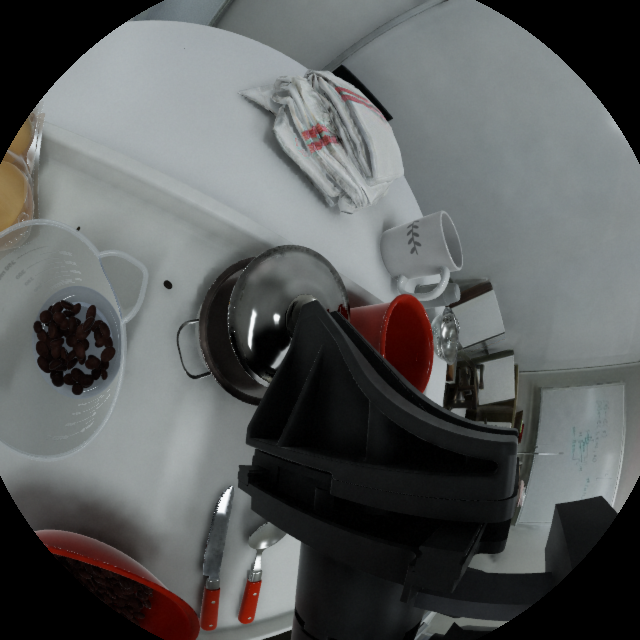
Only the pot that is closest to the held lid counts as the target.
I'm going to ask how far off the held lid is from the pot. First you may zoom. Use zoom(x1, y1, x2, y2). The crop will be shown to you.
zoom(110, 150, 400, 440)
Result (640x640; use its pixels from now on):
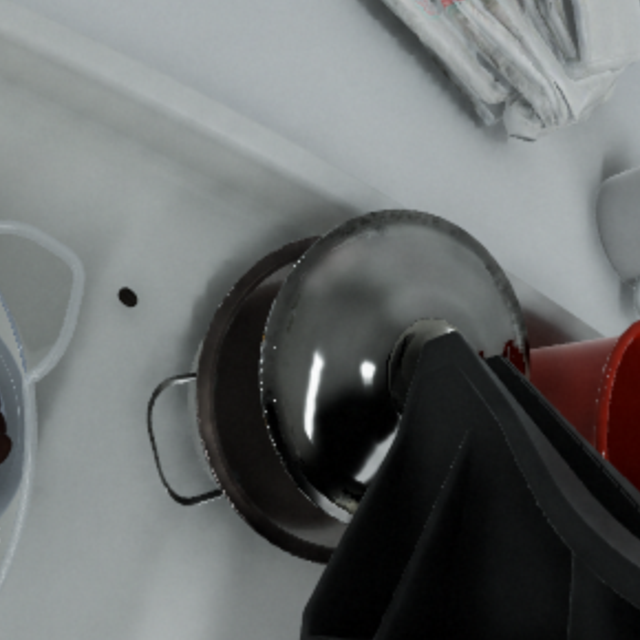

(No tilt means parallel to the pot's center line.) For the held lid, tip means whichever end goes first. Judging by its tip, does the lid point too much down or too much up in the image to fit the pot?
up

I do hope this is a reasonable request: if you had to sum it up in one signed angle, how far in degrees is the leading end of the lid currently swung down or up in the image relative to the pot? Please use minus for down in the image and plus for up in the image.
+7°

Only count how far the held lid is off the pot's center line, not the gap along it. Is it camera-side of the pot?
No.

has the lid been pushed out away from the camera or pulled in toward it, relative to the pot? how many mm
pushed out away from the camera, 9.8 mm

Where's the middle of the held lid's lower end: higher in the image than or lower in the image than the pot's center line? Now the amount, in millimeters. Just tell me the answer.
5.0 mm higher

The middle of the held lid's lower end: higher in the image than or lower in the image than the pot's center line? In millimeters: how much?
5.0 mm higher
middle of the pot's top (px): [362, 398]
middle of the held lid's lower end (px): [416, 373]
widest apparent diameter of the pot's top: 333 px
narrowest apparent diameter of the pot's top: 289 px
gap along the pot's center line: 14.9 mm
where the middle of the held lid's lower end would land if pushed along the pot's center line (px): [387, 377]
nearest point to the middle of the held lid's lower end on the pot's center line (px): [390, 395]
